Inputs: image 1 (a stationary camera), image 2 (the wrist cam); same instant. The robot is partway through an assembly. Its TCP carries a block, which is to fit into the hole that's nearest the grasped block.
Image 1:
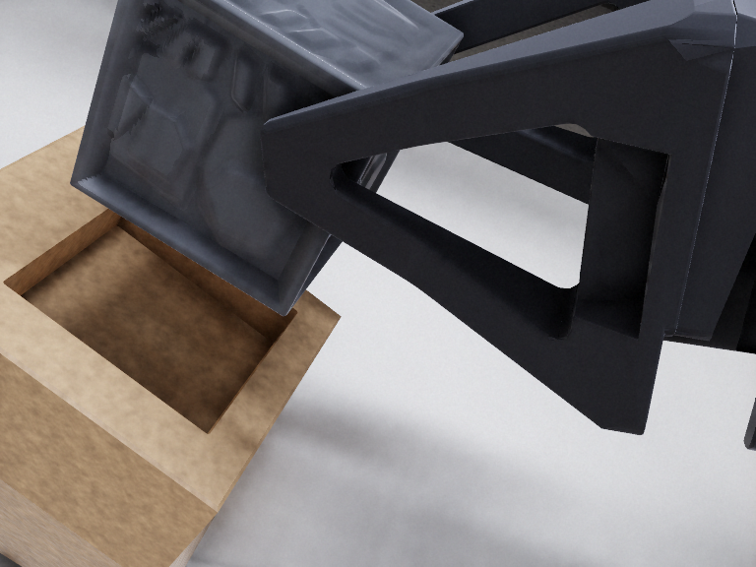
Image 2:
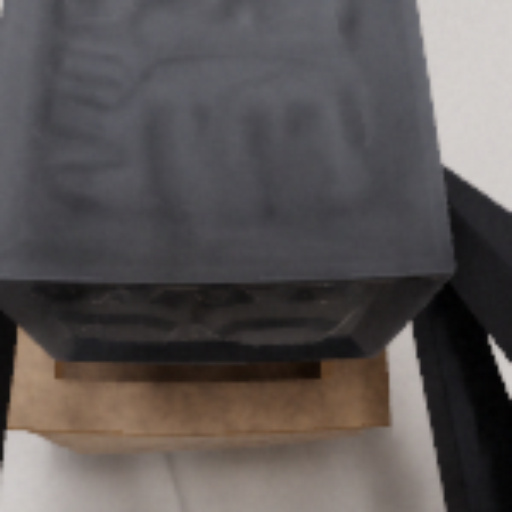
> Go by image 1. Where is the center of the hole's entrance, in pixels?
[168, 298]
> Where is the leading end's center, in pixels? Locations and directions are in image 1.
[233, 199]
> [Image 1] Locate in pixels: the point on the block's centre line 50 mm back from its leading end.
[313, 12]
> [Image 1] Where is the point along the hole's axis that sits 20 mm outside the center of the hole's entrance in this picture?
[202, 246]
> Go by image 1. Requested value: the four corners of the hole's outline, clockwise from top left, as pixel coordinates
[1, 282], [136, 188], [298, 311], [208, 435]
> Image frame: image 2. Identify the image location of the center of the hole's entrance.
[193, 249]
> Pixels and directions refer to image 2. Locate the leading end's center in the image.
[213, 214]
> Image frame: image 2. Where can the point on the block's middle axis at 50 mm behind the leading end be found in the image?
[209, 80]
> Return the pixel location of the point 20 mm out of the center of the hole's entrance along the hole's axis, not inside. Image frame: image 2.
[196, 232]
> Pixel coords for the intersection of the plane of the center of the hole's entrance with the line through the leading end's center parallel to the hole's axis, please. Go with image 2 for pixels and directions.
[205, 247]
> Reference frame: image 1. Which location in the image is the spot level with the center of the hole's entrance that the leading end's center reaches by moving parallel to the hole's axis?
[172, 293]
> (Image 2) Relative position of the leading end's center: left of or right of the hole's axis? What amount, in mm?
Right, 3 mm
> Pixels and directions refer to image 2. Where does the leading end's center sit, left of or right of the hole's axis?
Right
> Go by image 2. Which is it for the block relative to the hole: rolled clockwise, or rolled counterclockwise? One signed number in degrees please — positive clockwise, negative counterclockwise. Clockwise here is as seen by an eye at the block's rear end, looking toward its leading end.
+1
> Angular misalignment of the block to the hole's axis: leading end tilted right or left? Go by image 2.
Right
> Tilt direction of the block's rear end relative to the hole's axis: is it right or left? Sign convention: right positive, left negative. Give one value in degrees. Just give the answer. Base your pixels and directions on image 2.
-4
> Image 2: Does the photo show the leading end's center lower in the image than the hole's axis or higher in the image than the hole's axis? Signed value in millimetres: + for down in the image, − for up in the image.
0
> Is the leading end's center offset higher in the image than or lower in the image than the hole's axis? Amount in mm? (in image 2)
0 mm
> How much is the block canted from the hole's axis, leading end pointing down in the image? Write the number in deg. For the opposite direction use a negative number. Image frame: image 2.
+8
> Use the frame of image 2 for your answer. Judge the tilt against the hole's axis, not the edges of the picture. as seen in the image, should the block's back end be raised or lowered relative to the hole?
it should be lowered.
